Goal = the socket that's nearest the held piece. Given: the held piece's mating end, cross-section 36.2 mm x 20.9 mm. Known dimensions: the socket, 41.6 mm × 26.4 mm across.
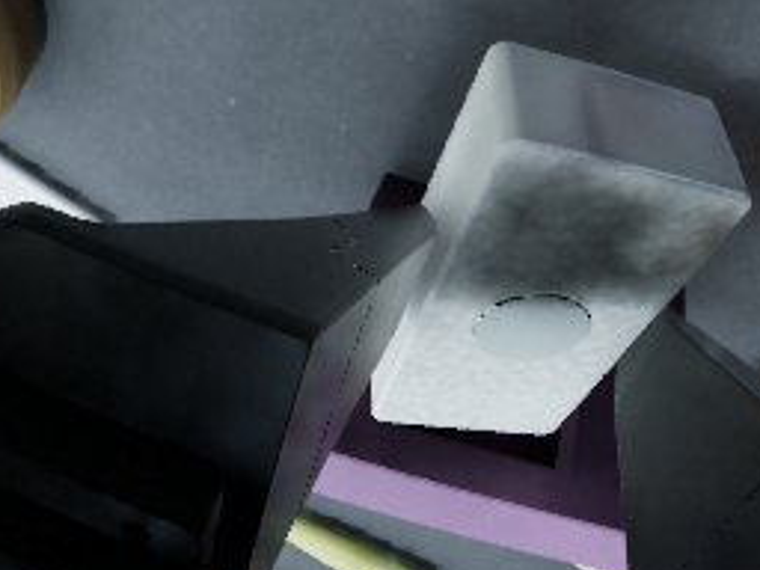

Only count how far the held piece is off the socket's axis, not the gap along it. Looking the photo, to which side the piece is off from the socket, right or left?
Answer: Left

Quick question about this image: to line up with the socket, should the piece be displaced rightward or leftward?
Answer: It should be displaced rightward.

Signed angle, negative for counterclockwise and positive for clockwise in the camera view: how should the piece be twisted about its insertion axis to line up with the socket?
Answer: 17°

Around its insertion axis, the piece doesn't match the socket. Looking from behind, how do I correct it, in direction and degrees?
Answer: Clockwise by 17°

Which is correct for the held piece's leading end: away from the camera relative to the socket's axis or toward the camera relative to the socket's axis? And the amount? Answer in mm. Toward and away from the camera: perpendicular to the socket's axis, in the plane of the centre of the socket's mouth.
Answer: 8 mm toward

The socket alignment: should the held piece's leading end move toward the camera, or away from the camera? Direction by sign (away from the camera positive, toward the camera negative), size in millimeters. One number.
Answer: 8

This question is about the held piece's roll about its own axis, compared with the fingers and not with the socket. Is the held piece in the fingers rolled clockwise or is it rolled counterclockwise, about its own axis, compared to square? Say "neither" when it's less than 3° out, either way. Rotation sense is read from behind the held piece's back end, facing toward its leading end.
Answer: Counterclockwise

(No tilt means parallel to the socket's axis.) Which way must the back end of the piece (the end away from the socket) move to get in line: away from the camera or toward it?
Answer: Away from the camera

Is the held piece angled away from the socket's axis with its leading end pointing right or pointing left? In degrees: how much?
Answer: 7° left

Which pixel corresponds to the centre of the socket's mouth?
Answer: [485, 396]

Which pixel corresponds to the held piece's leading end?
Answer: [459, 382]

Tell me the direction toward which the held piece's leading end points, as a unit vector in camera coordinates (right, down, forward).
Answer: [-0.39, 0.55, 0.74]

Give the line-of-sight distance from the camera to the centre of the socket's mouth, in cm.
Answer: 16.8 cm

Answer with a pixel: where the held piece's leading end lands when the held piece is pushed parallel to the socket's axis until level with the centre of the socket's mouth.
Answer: [448, 416]

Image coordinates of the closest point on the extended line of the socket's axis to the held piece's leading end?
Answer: [498, 362]
